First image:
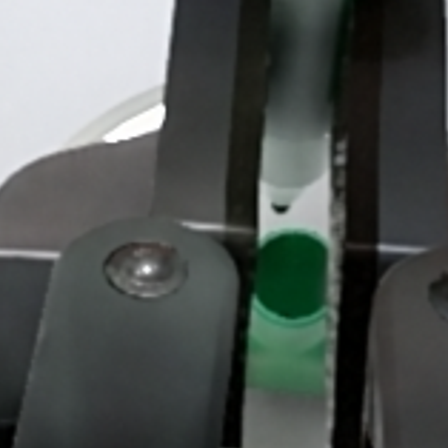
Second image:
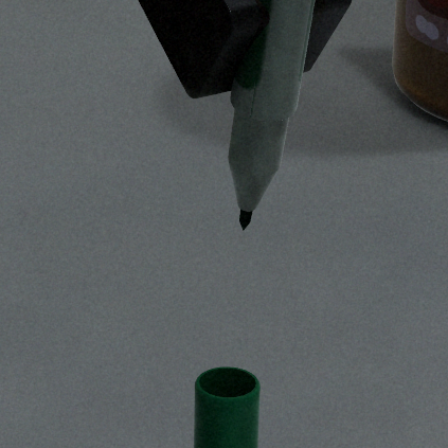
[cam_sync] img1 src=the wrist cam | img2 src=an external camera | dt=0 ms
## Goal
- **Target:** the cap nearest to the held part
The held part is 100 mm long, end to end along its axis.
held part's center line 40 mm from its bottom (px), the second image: x=276, y=19
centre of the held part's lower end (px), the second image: x=243, y=231
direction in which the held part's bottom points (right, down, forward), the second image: [-0.12, 0.77, 0.63]
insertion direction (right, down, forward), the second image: [-0.02, 0.88, 0.48]
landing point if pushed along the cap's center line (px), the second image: x=239, y=378

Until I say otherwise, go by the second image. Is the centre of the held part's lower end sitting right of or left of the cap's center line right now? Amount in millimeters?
right, 1.9 mm

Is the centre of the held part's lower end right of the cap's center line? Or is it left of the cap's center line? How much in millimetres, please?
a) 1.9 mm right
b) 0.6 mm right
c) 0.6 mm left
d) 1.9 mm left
a
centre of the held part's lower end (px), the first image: x=279, y=214
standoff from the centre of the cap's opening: 27.3 mm
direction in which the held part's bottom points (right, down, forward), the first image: [-0.08, 0.50, 0.86]

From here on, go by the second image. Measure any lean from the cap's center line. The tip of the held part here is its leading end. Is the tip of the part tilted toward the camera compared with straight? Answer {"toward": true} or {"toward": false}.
{"toward": false}

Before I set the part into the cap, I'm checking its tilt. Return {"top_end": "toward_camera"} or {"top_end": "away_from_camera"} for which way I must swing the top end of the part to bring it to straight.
{"top_end": "away_from_camera"}
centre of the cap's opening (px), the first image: x=293, y=275
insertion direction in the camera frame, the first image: [-0.05, 0.31, 0.95]
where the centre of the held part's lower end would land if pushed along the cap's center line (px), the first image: x=271, y=275

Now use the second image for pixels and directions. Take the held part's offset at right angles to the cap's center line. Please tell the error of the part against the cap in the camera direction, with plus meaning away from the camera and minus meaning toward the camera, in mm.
+1.4 mm

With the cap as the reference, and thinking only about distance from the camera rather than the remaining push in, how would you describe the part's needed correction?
Closer to the camera
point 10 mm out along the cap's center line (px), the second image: x=228, y=329
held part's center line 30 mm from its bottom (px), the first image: x=299, y=60
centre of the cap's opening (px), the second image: x=227, y=382

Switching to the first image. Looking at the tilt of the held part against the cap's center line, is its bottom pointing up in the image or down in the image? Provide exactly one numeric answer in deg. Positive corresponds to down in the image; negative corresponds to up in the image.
12.0
